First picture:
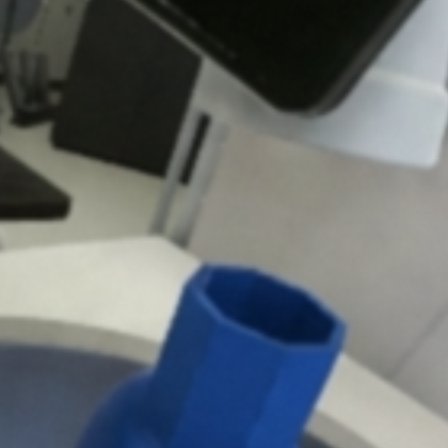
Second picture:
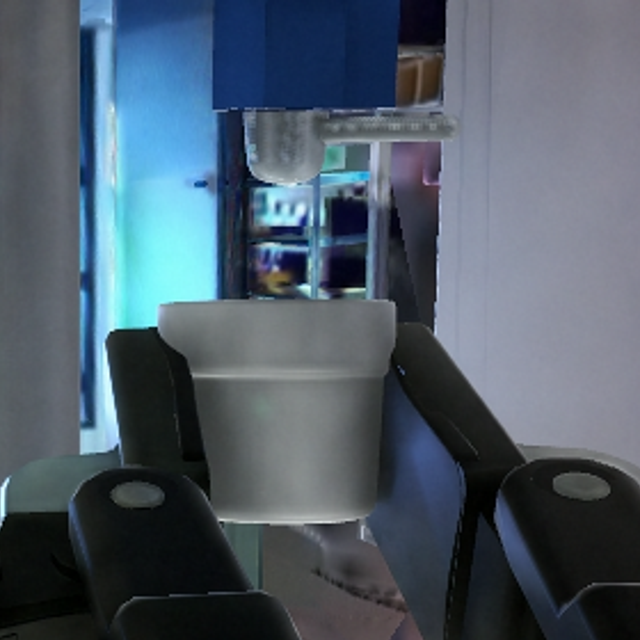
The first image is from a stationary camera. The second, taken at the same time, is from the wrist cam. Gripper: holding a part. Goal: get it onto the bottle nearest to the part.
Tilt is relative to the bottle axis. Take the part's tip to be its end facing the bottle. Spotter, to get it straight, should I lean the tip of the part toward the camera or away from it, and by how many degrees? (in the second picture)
Toward the camera, 8°
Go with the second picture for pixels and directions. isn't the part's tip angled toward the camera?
no
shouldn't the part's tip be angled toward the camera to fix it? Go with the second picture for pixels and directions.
yes
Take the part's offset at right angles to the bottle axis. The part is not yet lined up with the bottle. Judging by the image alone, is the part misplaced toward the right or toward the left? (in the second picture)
Toward the left
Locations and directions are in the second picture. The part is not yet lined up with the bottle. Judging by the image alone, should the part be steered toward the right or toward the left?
Toward the right
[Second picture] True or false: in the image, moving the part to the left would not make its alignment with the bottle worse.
False
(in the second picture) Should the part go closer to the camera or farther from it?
Farther
